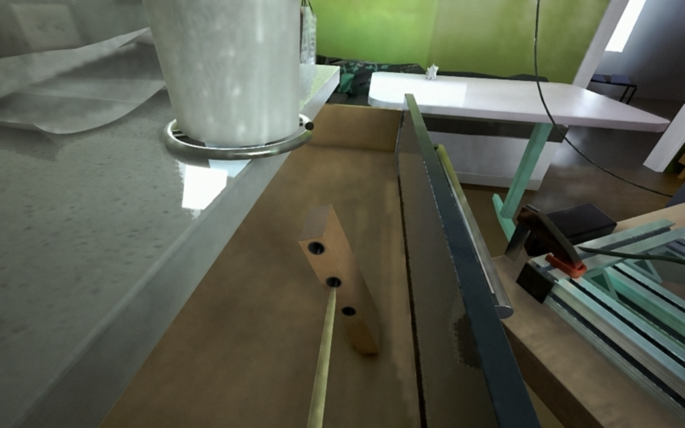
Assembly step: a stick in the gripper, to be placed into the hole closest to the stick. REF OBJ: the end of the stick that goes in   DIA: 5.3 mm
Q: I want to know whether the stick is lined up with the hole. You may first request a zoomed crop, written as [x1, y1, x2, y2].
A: [280, 250, 380, 350]
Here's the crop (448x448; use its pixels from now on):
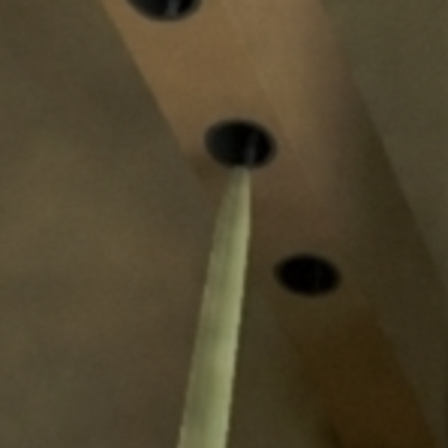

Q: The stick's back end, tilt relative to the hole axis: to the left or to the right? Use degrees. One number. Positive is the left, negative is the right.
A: -1

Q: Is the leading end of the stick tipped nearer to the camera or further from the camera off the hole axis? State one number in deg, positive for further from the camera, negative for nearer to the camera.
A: +18

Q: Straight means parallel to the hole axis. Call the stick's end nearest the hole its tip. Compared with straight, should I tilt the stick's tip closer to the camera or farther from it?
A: Closer to the camera.

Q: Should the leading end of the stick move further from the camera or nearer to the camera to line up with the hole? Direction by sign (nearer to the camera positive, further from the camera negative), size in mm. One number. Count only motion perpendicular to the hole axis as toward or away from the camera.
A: +2.5

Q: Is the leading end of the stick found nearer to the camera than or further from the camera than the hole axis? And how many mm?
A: 2.5 mm further

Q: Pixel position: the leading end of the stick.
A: [240, 170]

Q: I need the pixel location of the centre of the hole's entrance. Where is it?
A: [240, 144]

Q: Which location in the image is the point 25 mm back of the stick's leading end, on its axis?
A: [228, 255]

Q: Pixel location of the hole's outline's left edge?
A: [211, 139]

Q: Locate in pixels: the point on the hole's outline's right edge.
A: [270, 150]

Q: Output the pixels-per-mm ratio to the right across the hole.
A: 5.7

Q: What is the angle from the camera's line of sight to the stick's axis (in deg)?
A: 31

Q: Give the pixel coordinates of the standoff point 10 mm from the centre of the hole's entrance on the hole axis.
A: [232, 189]

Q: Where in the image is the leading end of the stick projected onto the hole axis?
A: [238, 160]

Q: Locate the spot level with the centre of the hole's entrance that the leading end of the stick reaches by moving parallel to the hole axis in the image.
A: [243, 155]

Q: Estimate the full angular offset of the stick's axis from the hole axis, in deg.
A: 18
